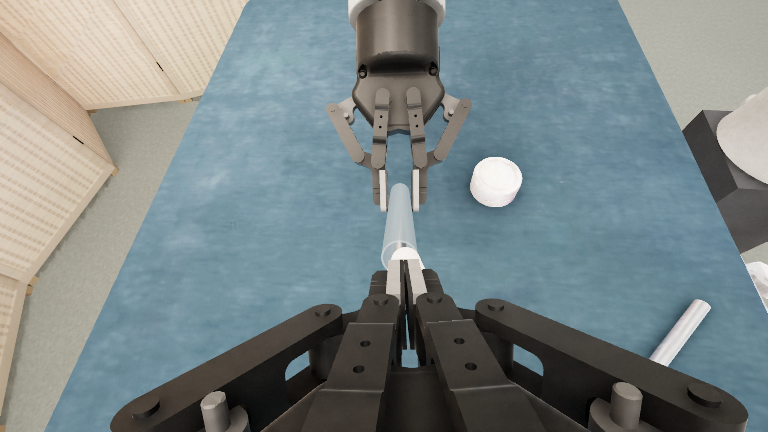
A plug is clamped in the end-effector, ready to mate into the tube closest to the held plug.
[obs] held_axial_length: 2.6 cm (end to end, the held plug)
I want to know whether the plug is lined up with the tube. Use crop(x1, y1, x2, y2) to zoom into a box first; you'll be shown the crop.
crop(350, 210, 450, 310)
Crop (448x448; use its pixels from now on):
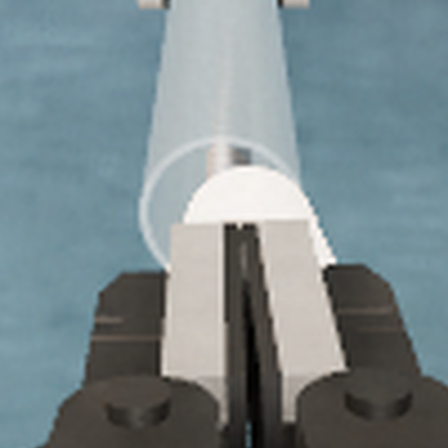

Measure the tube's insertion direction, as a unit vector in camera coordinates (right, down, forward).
[0.04, -0.25, 0.97]

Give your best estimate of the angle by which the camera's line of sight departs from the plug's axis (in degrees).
24°

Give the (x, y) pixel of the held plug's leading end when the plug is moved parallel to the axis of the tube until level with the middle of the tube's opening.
(247, 192)

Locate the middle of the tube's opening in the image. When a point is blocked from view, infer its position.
(222, 215)

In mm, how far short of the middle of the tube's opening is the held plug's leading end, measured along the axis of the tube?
10.6 mm

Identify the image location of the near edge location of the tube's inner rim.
(219, 145)

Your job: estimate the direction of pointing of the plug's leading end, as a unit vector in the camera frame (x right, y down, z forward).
[0.04, -0.28, 0.96]

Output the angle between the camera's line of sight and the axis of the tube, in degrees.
22°

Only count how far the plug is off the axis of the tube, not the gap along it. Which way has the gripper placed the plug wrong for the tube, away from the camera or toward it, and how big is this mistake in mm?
Toward the camera, 3.1 mm.

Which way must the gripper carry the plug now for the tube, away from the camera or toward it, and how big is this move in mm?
Away from the camera, 3.1 mm.

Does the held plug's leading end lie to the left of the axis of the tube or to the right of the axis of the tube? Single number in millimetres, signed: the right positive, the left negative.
3.3

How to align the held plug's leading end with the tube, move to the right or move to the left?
Left

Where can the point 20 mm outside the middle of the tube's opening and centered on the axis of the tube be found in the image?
(223, 280)

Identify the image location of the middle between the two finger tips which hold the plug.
(246, 338)

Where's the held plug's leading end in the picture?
(249, 223)

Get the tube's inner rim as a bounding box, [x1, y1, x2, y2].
[149, 146, 294, 283]
